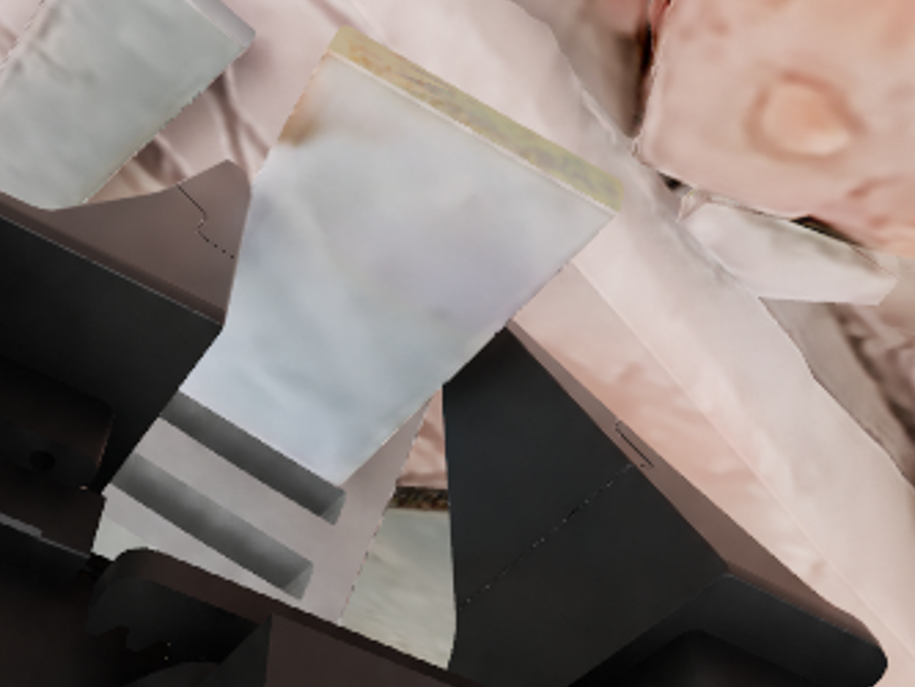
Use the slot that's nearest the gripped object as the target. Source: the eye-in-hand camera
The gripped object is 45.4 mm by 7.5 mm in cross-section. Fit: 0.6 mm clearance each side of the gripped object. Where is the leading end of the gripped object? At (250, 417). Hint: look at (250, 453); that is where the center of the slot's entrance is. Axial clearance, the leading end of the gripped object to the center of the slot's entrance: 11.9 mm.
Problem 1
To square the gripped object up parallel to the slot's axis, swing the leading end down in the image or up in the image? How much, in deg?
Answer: down, 2°
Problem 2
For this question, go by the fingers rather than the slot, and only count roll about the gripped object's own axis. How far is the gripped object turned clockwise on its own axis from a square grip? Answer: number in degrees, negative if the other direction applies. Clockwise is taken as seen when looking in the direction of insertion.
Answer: 11
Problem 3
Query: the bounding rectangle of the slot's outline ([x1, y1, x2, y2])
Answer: [147, 380, 349, 527]
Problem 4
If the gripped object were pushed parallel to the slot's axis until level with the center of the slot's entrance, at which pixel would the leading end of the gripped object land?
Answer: (232, 440)
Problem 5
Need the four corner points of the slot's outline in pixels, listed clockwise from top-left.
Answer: (167, 380), (349, 493), (334, 527), (147, 410)
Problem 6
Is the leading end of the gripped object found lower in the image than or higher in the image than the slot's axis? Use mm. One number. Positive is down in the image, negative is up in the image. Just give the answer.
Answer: -2.2
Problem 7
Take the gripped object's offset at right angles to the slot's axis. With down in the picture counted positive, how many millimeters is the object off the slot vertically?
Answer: -2.2 mm
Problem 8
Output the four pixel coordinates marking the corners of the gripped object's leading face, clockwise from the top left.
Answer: (164, 347), (350, 459), (337, 488), (147, 374)
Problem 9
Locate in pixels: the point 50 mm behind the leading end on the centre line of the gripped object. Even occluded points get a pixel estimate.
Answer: (338, 299)
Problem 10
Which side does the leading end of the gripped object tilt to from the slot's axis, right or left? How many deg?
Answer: right, 1°
